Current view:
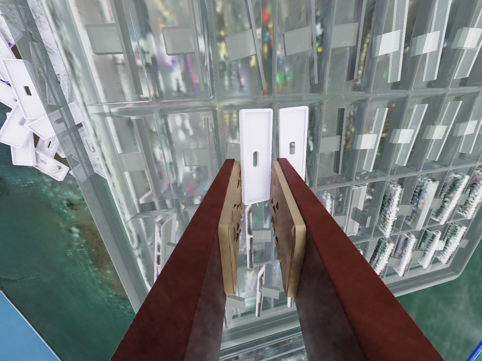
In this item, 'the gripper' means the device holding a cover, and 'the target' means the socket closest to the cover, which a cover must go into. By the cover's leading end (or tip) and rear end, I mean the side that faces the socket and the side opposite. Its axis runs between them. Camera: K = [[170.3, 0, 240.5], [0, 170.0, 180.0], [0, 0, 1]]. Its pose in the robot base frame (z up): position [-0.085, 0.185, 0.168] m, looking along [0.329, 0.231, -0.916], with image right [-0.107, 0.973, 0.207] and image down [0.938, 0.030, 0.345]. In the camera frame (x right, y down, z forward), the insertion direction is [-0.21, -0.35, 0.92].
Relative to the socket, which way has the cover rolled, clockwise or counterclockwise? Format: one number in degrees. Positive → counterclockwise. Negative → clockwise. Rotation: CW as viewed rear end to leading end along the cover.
-1.4
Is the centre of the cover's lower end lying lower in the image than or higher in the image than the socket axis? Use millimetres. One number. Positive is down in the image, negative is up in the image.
-0.5
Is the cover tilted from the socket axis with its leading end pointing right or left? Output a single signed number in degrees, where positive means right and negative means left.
-11.3
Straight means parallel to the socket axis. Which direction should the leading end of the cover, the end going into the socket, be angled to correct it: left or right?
right
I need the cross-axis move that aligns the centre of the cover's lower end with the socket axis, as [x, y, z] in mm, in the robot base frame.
[0.4, 0.4, 0.0]
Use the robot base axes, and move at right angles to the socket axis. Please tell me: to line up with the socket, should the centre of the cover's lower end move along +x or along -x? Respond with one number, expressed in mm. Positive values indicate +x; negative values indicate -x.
0.4
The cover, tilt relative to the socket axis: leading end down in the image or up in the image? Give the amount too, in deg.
0.0°
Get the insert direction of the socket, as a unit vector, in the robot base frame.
[0.00, 0.00, -1.00]
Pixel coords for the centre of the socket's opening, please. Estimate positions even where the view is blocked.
x=249, y=155
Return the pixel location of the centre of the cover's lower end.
x=254, y=158
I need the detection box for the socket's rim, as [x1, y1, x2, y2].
[220, 102, 272, 200]
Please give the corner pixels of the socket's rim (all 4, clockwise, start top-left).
x=220, y=105, x=272, y=102, x=271, y=193, x=229, y=200
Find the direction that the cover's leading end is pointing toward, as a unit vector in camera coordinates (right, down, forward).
[-0.39, -0.32, 0.86]
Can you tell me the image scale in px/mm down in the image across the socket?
2.2
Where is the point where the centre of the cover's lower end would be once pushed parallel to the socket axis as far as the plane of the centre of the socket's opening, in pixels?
x=248, y=154
